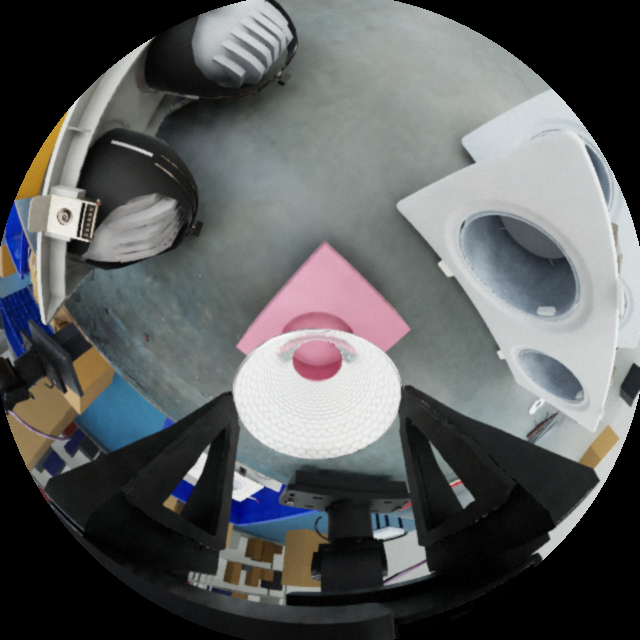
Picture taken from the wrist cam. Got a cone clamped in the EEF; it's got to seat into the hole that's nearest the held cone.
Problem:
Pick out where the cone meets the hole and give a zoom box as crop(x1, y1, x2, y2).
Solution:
crop(200, 250, 430, 480)
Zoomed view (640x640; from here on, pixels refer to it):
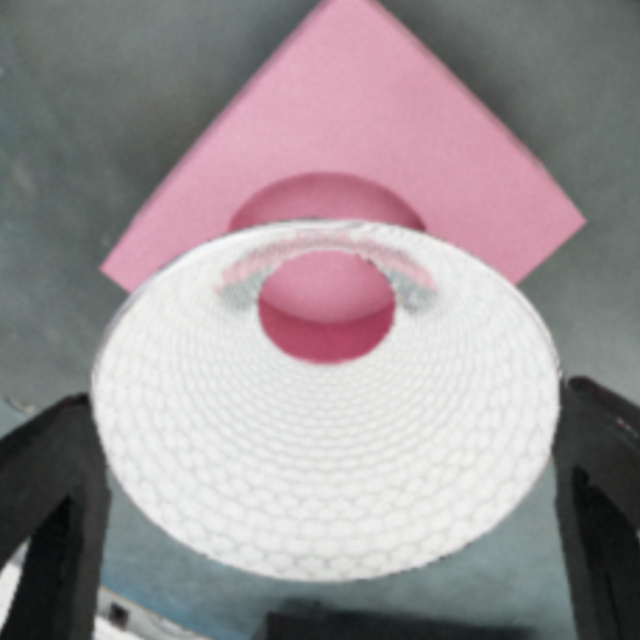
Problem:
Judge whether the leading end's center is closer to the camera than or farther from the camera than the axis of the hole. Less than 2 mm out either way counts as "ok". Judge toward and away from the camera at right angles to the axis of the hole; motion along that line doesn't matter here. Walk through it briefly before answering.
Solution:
Leading end at (326, 309), hole at (326, 274)
Gap along the axis ≈ 25.3 mm
Pushed straight in, it lands at (329, 250)
Its miss has a component of 24.0 px closer to the camera
Scale that way ≈ 3.59 px/mm
Offset = 24.0 / 3.59 = 6.7 mm
So: Closer
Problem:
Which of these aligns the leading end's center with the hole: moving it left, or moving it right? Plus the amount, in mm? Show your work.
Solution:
Leading end at (326, 309), hole at (326, 274)
Gap along the axis ≈ 25.3 mm
Pushed straight in, it lands at (329, 250)
Its miss has a component of 2.1 px right
Scale that way ≈ 4.14 px/mm
Offset = 2.1 / 4.14 = 0.5 mm
So: Left, 0.5 mm
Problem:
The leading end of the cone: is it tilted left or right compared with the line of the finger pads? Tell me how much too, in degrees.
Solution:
0 deg
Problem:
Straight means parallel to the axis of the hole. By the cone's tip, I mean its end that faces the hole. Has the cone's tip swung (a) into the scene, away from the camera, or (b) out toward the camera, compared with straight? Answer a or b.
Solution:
a
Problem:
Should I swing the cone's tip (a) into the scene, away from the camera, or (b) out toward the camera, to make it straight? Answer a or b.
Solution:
b
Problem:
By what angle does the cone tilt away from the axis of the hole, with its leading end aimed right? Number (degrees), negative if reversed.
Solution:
-2
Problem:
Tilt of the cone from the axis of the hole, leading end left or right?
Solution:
Left
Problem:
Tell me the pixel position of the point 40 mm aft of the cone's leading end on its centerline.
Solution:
(327, 441)
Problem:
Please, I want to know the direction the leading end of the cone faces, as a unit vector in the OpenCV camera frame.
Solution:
[-0.01, -0.34, 0.94]
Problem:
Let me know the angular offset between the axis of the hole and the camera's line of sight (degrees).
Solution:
31 deg
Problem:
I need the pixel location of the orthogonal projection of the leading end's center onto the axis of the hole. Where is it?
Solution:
(322, 335)
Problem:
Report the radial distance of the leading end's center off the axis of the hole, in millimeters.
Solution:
6.7 mm
